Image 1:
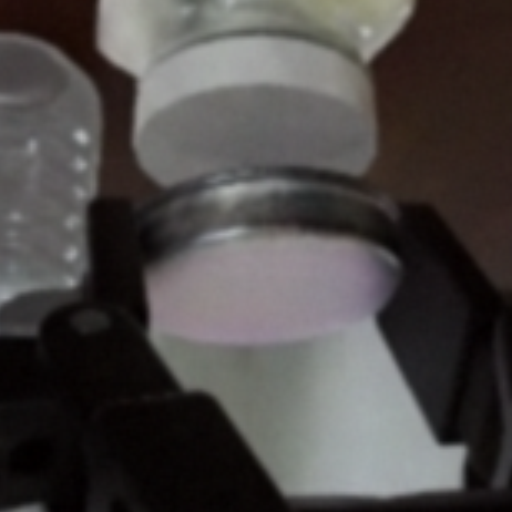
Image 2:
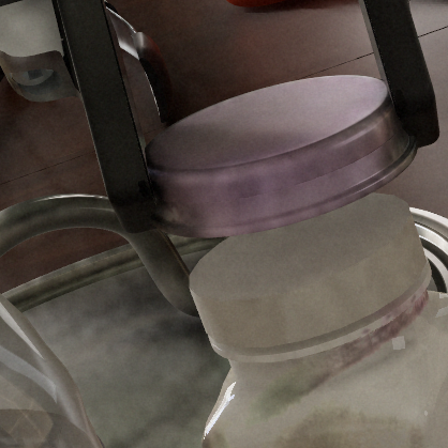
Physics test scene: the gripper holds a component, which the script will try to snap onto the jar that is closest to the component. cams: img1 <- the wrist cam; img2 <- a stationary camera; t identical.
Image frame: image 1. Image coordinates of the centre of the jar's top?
(256, 151)
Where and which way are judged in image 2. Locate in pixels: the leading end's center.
(284, 182)
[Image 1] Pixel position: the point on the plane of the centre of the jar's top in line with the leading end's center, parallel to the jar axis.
(259, 165)
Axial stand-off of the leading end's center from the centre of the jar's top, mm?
12.3 mm
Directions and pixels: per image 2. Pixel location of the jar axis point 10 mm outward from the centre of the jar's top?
(279, 190)
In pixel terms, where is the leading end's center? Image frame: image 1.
(260, 233)
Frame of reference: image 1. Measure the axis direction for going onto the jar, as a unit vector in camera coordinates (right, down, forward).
[0.08, -0.85, 0.52]
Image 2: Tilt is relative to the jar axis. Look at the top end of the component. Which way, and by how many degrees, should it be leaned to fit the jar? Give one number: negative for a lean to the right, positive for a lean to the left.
+3°
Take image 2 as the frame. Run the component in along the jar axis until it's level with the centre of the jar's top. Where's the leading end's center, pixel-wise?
(308, 250)
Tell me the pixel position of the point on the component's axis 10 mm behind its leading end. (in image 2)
(267, 126)
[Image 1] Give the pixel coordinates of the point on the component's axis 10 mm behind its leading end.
(264, 293)
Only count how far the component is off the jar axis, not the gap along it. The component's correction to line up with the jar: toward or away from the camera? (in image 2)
Away
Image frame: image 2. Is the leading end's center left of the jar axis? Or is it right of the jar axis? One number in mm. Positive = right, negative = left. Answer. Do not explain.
+1.2
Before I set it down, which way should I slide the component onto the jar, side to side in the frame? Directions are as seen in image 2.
Left
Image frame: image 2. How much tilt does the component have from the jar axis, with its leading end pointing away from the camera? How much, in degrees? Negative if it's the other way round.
0
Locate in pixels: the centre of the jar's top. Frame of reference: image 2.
(298, 244)
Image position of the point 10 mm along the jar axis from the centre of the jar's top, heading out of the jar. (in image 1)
(257, 208)
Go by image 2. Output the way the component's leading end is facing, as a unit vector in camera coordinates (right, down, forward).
[0.27, 0.91, 0.32]
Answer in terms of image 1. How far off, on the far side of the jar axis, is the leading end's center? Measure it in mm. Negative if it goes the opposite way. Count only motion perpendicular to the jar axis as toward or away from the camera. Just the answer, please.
+4.3
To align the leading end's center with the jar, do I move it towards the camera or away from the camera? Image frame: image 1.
Towards
